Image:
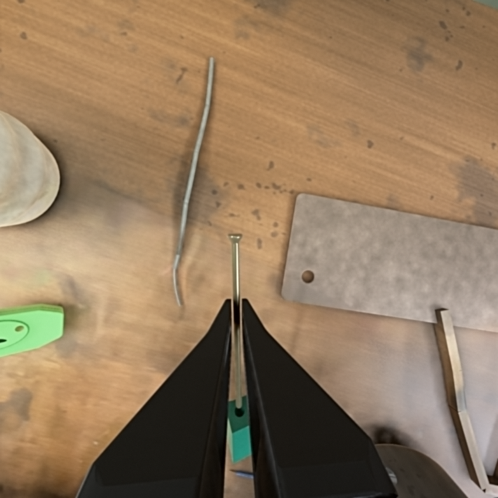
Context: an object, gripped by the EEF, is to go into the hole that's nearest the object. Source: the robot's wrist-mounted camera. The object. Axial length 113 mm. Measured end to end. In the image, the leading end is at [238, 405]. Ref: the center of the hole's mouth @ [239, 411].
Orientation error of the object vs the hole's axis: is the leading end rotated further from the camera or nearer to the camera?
Nearer
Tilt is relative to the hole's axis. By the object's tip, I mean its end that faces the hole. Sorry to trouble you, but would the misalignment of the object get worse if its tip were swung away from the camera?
No
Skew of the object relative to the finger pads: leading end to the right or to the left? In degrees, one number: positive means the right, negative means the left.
1
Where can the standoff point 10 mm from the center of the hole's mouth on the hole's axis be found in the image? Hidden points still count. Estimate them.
[239, 400]
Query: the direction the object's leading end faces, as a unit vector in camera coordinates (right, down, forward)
[0.01, 0.97, 0.23]
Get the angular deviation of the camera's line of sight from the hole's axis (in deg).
33
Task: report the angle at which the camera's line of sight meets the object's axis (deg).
36
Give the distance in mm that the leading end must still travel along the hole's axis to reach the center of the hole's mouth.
7.7 mm
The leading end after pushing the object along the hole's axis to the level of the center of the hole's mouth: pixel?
[239, 413]
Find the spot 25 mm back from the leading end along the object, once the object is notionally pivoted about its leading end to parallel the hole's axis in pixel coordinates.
[238, 376]
